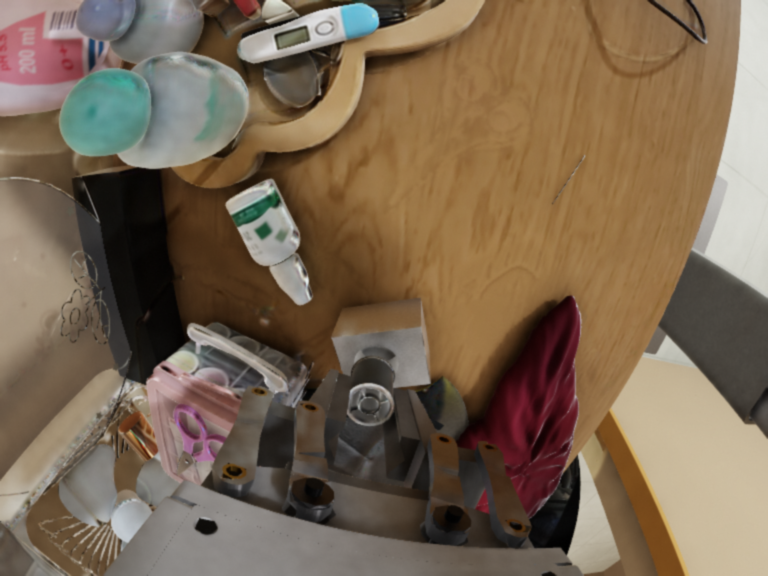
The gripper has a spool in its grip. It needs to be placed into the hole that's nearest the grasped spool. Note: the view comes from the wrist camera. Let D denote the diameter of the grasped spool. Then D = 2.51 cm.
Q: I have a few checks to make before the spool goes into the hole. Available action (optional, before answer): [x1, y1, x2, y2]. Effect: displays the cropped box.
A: [320, 320, 460, 460]
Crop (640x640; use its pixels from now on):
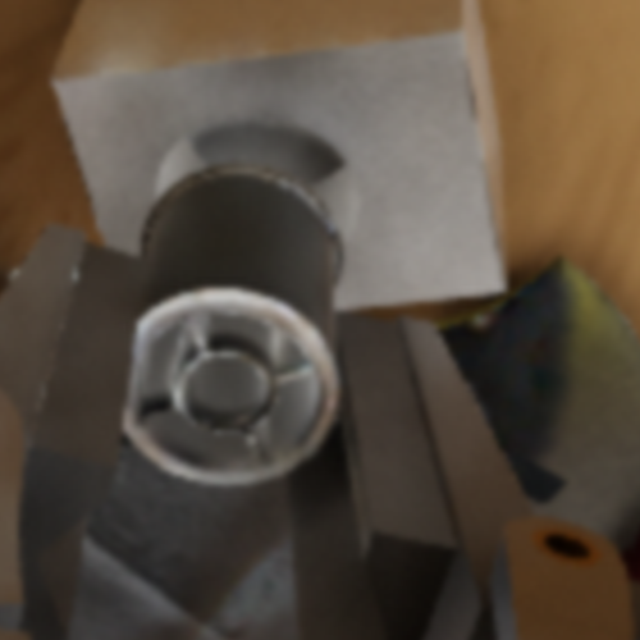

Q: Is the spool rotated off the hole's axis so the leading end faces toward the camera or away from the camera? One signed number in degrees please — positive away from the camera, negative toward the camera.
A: 12

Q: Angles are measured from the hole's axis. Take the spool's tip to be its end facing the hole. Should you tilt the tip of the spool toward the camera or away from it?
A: toward

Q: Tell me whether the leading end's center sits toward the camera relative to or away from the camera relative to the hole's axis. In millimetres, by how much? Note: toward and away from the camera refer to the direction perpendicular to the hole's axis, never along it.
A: away, 1 mm

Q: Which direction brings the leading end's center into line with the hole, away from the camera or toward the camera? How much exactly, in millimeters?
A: toward, 1 mm

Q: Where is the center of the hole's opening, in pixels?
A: (257, 200)

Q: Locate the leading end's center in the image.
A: (241, 254)

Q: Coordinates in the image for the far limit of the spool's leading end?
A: (227, 340)

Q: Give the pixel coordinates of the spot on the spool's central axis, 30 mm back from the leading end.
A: (226, 377)

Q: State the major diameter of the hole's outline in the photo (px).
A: 203 px

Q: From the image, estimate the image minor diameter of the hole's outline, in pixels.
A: 160 px

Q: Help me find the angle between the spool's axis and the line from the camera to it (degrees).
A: 27°

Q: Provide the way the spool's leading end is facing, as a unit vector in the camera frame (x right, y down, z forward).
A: [0.02, -0.22, 0.98]

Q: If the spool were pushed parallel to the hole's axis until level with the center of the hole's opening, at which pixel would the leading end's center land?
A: (250, 202)

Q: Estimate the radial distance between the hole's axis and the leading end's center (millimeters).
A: 1 mm
